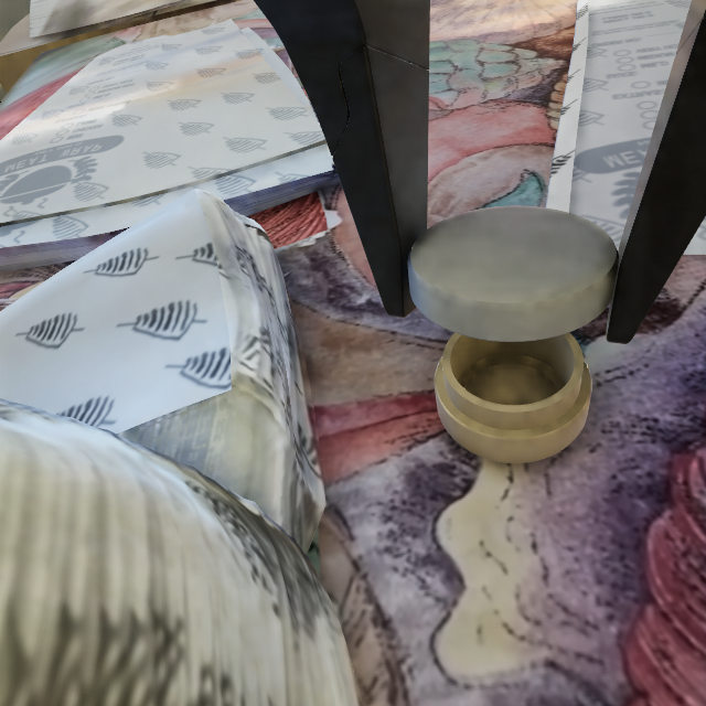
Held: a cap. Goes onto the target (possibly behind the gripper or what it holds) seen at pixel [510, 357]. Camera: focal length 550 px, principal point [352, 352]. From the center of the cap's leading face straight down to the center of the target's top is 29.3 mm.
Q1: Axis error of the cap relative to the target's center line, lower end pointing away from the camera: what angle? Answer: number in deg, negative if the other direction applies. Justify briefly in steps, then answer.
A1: If it were straight, the cap would be seen about 50° from end-on
It's seen about 58° from end-on
Its back end leans 58 - 50 = 8° further from the camera, so its lower end points nearer to the camera
Answer: -8

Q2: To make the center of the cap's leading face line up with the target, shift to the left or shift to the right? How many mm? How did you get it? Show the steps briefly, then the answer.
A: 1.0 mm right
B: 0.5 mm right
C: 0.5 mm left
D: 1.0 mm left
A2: Lower end at [507, 283], target at [510, 357]
Gap along the axis ≈ 29.3 mm
Pushed straight on, it lands at [506, 377]
Its miss has a component of 4.4 px to the left
Scale that way ≈ 4.26 px/mm
Offset = 4.4 / 4.26 = 1.0 mm
Answer: A

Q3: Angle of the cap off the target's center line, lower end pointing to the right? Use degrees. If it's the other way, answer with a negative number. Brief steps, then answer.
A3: Lower end at [507, 283]
10 mm back along its center line: [509, 239]
If it were straight, that would be at [507, 243]
The difference has a component of 1.4 px to the right
At about 5.45 px/mm, that's 1.4 / 5.45 = 0.3 mm
Its back end leans asin(0.3 / 10) = 2° that way, so its lower end points to the left
Answer: -2

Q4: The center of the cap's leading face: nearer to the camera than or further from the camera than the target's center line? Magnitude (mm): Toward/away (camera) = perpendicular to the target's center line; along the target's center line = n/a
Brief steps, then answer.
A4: Lower end at [507, 283], target at [510, 357]
Gap along the axis ≈ 29.3 mm
Pushed straight on, it lands at [506, 377]
Its miss has a component of 20.1 px nearer to the camera
Scale that way ≈ 3.06 px/mm
Offset = 20.1 / 3.06 = 6.6 mm
Answer: 6.6 mm nearer
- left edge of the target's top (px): [441, 356]
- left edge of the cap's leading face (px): [410, 283]
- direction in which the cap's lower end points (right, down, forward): [0.13, 0.78, 0.62]
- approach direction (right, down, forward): [0.19, 0.68, 0.71]
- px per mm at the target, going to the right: 4.2
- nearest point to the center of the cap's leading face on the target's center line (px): [512, 263]
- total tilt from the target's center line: 8°
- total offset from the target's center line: 6.6 mm
